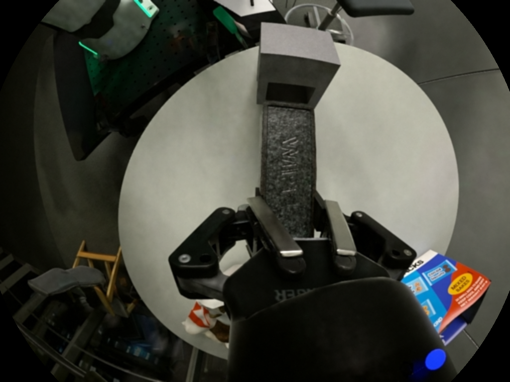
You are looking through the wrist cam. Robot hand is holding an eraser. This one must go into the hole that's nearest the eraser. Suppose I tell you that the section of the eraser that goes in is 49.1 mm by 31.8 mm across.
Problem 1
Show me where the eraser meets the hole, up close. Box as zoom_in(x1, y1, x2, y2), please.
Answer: zoom_in(220, 40, 450, 270)
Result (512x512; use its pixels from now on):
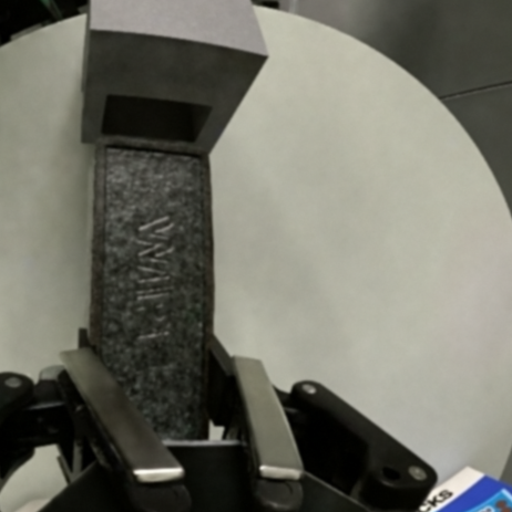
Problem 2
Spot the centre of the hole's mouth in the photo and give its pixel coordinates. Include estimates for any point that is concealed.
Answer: x=154, y=119
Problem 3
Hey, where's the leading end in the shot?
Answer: x=146, y=156
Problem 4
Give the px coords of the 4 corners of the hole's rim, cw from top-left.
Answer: x=106, y=94, x=213, y=106, x=194, y=143, x=100, y=134
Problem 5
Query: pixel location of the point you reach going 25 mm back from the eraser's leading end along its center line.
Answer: x=146, y=207
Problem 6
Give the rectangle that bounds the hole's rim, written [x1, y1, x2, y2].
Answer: [100, 94, 213, 143]
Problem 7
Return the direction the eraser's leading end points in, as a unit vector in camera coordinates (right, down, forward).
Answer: [0.03, -1.00, 0.04]
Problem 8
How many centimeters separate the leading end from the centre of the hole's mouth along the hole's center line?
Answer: 2.7 cm
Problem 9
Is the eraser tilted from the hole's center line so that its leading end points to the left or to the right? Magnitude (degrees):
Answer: Right, 1.2 degrees
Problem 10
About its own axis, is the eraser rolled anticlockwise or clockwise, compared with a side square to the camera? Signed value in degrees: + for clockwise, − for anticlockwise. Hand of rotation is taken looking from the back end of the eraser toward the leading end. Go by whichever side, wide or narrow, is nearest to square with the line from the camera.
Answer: 12.6
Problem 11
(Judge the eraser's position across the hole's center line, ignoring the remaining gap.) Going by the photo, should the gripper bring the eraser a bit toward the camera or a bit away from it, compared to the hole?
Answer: A bit away from the camera, 8 mm.
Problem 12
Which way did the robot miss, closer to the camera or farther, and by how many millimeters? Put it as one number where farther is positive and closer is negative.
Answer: -8 mm
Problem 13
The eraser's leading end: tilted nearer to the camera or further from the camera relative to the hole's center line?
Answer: Nearer
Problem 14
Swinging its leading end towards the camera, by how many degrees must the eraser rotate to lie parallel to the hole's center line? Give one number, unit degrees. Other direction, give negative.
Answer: -5.2
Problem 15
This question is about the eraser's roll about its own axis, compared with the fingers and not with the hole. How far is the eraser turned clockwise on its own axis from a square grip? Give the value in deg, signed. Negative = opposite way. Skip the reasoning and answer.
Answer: 2.2
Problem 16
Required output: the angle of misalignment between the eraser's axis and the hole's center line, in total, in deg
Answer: 5.3 degrees
